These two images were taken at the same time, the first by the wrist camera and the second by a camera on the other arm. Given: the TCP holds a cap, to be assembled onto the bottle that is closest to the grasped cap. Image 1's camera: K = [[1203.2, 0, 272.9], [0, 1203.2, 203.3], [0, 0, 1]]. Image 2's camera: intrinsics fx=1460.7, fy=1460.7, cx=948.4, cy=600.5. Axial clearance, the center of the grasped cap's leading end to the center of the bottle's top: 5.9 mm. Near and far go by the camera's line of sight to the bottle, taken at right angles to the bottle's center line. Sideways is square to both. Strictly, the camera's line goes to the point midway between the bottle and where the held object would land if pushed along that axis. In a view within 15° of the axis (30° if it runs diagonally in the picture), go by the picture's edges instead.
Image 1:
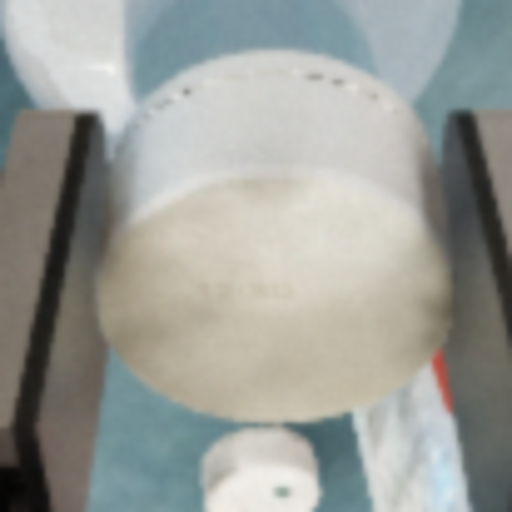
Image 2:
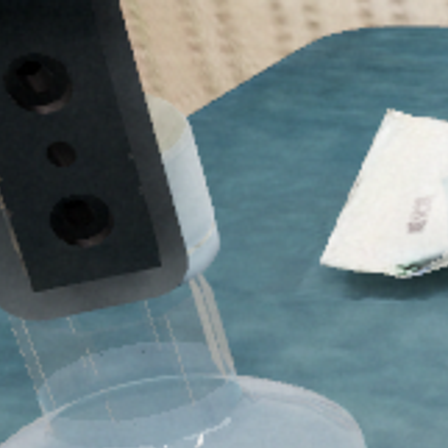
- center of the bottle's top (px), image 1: [263, 148]
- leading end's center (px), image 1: [273, 183]
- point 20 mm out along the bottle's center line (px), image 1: [290, 286]
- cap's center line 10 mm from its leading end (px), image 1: [274, 255]
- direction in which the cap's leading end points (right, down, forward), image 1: [-0.01, -0.66, 0.75]
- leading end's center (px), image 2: [92, 253]
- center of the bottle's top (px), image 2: [108, 295]
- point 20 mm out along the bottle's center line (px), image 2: [59, 151]
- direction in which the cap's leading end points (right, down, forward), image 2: [-0.10, 0.76, 0.64]
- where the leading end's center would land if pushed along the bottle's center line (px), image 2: [106, 294]
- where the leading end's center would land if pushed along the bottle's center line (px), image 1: [266, 146]
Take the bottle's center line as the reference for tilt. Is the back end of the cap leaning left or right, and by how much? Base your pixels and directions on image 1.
Left, 6.7°
